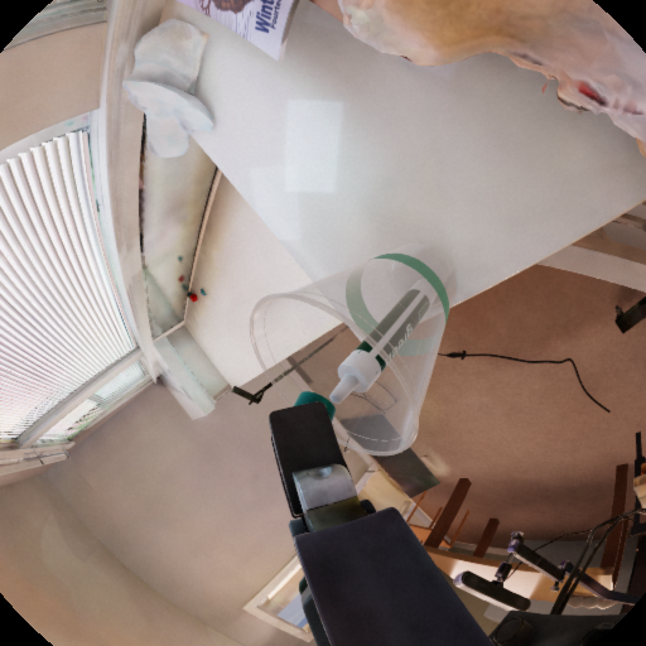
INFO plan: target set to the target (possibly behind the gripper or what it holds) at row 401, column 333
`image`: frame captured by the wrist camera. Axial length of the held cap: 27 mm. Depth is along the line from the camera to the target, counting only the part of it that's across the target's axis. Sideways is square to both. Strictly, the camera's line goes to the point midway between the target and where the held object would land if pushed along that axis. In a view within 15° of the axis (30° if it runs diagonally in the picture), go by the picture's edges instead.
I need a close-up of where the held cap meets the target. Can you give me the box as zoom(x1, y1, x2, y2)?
zoom(250, 330, 380, 460)
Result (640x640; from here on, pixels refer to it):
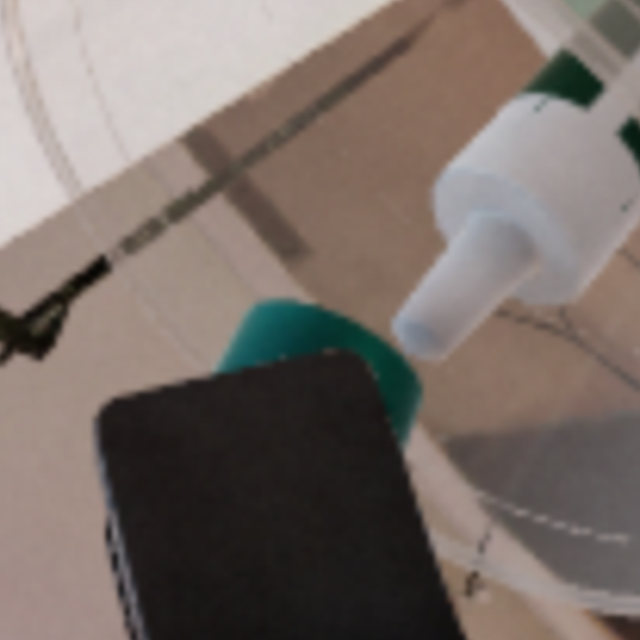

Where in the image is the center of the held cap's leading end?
(334, 355)

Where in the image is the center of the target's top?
(409, 349)

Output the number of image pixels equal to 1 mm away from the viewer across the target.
4.8

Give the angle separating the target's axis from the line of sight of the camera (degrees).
64.0

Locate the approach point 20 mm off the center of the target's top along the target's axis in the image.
(268, 503)

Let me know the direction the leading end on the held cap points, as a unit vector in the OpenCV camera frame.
[0.35, -0.69, 0.63]

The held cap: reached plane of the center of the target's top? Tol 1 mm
no

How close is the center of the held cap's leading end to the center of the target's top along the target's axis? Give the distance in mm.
7.5 mm

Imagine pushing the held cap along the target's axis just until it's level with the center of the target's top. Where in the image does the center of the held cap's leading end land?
(387, 299)

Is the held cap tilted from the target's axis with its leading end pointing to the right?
no

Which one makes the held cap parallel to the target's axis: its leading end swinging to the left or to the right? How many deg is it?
17.7 deg right

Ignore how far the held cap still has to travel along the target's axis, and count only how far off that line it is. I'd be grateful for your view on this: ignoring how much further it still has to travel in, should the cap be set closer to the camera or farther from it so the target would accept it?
farther

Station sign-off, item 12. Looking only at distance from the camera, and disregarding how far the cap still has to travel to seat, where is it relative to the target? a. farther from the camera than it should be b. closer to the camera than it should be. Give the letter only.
b
